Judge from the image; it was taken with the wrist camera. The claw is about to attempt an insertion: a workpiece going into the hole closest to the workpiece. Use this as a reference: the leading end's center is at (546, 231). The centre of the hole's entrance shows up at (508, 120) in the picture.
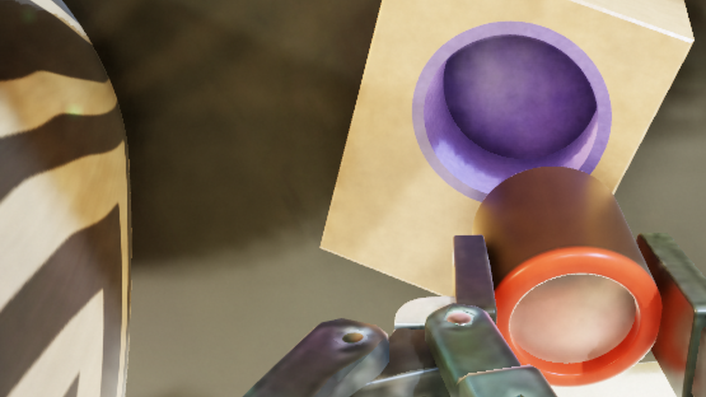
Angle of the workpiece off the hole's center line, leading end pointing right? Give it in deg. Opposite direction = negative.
-13

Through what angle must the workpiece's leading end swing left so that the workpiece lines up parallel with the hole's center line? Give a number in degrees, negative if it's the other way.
-13

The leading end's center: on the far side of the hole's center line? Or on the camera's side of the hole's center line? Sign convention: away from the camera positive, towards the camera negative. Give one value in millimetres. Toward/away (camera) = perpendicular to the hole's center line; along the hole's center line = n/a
25.7

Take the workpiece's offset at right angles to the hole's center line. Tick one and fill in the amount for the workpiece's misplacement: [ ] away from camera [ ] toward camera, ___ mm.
Away from camera, 25.7 mm

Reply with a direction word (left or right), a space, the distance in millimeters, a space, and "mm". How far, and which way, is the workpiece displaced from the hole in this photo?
right 15.9 mm

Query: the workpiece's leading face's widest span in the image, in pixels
151

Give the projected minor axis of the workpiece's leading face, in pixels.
124

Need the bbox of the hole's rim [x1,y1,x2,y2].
[423, 34, 597, 197]

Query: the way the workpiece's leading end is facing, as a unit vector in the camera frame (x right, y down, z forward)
[0.03, -0.51, 0.86]

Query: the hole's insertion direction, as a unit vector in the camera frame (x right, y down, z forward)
[0.26, -0.49, 0.83]

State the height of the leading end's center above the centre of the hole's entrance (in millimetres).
5.0

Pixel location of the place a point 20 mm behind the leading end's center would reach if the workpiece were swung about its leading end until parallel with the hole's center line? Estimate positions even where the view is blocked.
(538, 276)

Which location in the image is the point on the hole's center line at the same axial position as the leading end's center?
(505, 129)

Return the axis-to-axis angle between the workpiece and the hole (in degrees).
13
